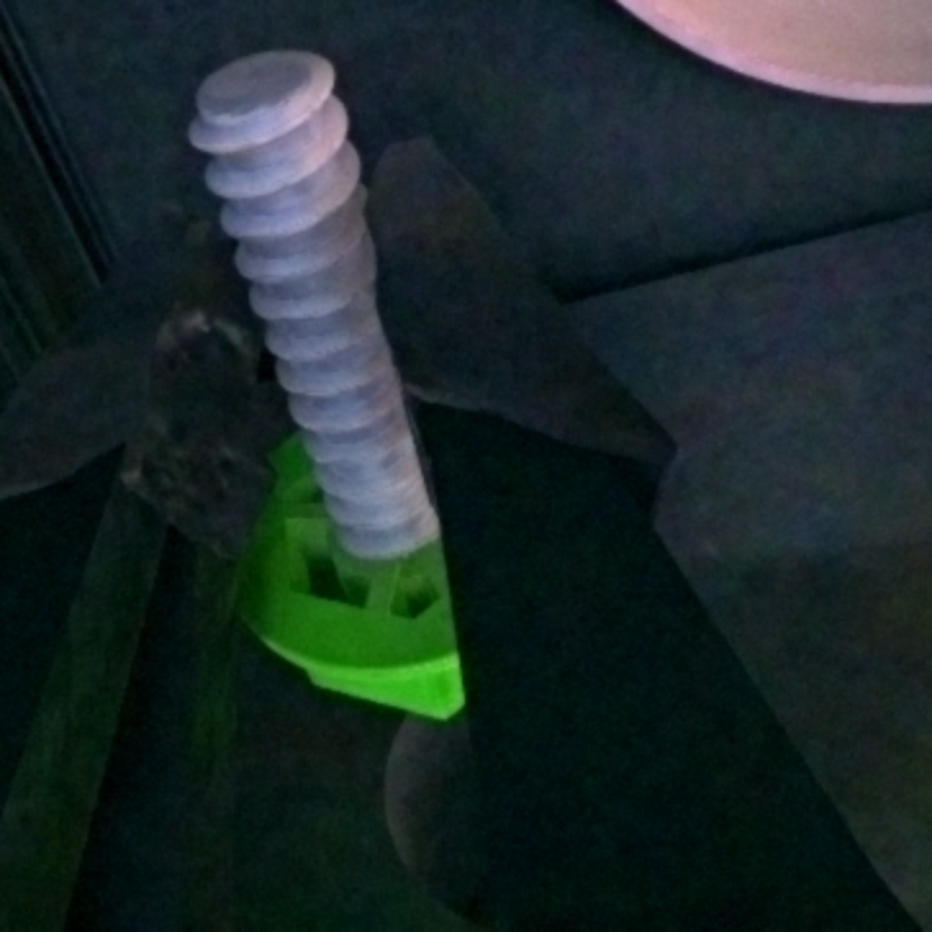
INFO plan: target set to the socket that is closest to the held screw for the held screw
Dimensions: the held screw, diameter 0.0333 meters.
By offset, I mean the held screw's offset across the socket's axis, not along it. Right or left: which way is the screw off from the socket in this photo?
It's off to the left.
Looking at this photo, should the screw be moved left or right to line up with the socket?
It should be moved right.
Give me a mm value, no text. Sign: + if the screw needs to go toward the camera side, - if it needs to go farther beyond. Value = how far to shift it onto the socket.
2.2
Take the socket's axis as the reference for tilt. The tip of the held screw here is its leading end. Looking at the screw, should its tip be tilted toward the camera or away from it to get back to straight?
toward
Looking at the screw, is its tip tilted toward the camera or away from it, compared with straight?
away
